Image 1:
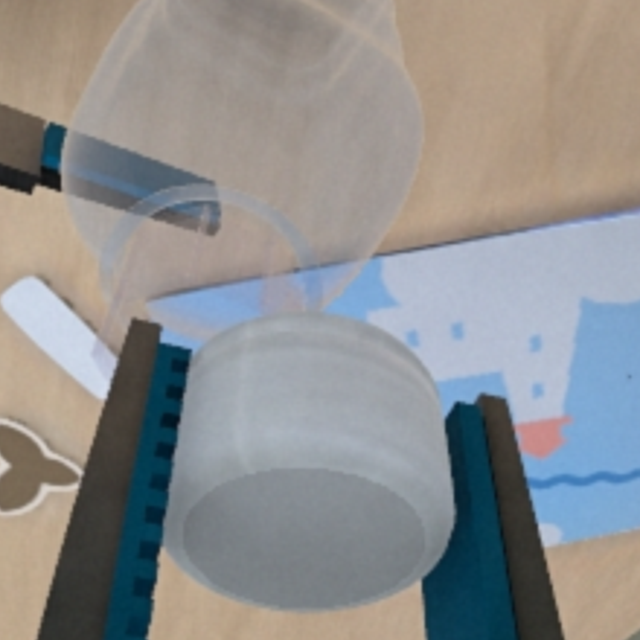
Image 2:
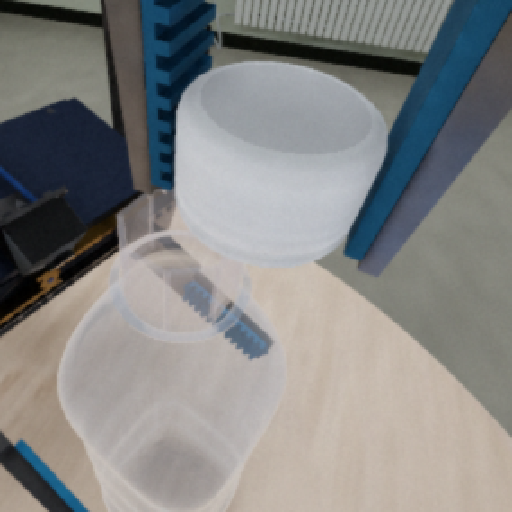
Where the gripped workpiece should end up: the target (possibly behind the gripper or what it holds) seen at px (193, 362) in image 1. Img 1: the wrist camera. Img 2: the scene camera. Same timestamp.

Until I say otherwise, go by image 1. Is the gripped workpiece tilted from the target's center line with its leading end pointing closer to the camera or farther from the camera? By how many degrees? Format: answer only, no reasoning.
closer, 3°

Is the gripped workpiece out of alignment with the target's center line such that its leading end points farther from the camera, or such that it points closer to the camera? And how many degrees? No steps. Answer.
closer, 3°
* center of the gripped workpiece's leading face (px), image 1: [306, 402]
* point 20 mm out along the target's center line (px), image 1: [172, 473]
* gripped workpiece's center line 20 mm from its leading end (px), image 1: [303, 532]
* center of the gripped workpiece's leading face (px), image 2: [261, 207]
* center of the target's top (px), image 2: [182, 225]
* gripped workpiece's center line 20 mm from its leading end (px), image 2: [283, 113]
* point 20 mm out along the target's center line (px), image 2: [186, 139]
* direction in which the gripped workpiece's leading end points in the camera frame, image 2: [-0.10, 0.67, 0.74]
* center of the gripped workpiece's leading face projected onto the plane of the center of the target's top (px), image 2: [254, 235]
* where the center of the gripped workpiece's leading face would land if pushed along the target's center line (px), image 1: [307, 363]
